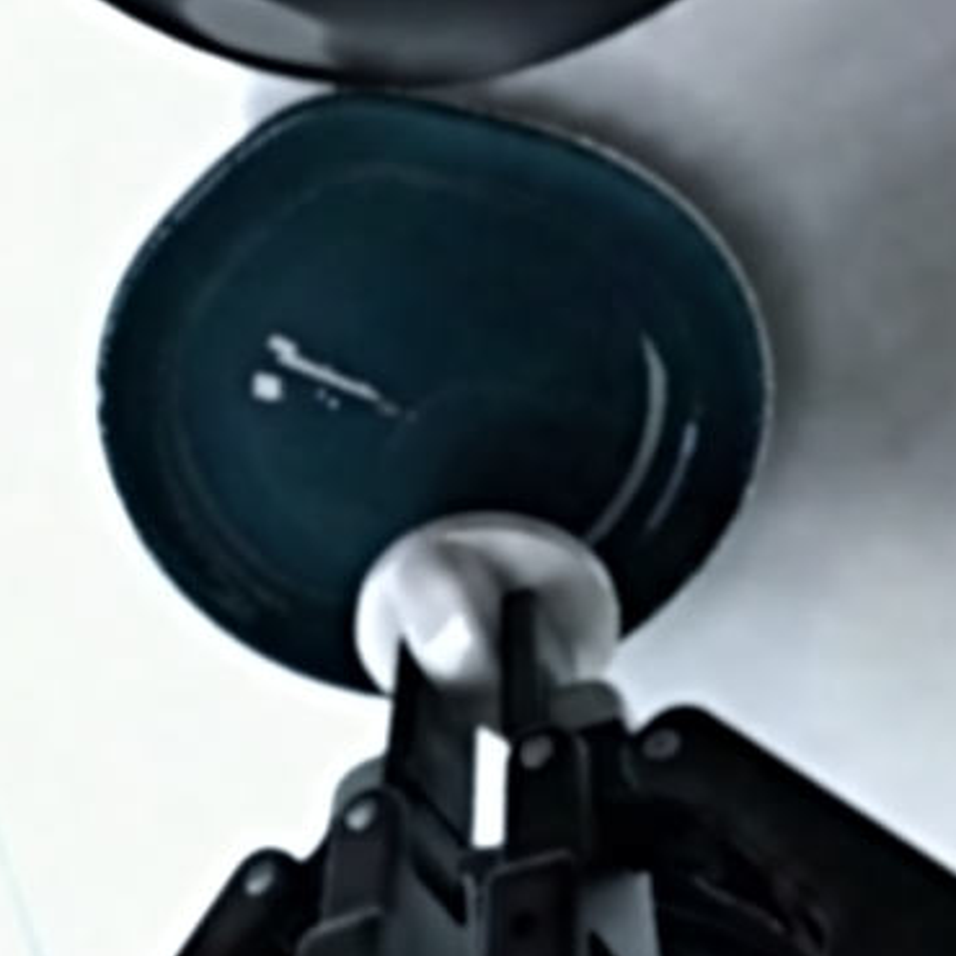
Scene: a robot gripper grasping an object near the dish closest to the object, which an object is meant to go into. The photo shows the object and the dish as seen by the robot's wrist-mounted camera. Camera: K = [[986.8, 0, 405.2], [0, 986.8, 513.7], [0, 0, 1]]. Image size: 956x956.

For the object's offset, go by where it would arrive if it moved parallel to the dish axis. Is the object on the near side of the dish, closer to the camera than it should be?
No
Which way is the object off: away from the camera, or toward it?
away
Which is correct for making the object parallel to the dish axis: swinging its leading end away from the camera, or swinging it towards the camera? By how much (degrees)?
4° away
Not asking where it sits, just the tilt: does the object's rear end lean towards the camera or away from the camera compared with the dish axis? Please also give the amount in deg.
4° away
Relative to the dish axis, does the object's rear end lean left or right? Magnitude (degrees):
0°
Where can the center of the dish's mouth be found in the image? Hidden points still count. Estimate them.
[424, 448]
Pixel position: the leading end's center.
[486, 618]
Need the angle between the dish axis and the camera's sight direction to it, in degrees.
26
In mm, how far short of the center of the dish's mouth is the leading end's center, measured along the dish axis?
10.5 mm
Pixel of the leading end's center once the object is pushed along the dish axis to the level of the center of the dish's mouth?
[486, 588]
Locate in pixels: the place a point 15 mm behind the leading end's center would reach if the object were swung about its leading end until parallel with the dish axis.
[488, 666]
